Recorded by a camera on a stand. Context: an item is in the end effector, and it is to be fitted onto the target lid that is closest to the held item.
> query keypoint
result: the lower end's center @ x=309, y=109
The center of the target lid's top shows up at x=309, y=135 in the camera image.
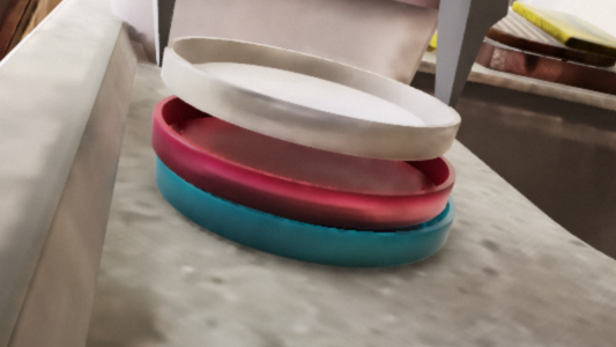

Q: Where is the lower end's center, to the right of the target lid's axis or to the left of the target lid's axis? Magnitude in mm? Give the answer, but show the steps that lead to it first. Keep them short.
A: Lower end at x=309, y=109, target lid at x=309, y=135
Gap along the axis ≈ 5.4 mm
Pushed straight on, it lands at x=304, y=127
Its miss has a component of 6.1 px left
Scale that way ≈ 3.67 px/mm
Offset = 6.1 / 3.67 = 1.7 mm
=> left, 1.7 mm
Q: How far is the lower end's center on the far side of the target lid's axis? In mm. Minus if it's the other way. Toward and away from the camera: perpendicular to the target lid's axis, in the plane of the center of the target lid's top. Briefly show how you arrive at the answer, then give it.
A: Lower end at x=309, y=109, target lid at x=309, y=135
Gap along the axis ≈ 5.4 mm
Pushed straight on, it lands at x=304, y=127
Its miss has a component of 6.9 px to the far side
Scale that way ≈ 0.93 px/mm
Offset = 6.9 / 0.93 = 7.4 mm
=> 7.4
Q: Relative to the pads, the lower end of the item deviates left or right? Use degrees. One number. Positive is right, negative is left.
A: 0
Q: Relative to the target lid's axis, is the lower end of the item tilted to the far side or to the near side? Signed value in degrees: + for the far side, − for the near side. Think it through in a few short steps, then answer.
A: If it were straight, the item would be seen about 77° from end-on
It's seen about 78° from end-on
Its top leans 78 - 77 = 1° to the far side, so its lower end points to the near side
=> -1
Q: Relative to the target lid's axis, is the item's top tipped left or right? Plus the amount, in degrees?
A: right, 1 deg
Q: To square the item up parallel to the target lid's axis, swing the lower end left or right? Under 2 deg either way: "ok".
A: ok
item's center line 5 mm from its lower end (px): x=313, y=91
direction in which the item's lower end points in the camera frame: [-0.25, 0.92, 0.30]
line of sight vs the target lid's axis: 75 deg
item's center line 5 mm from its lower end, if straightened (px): x=312, y=91
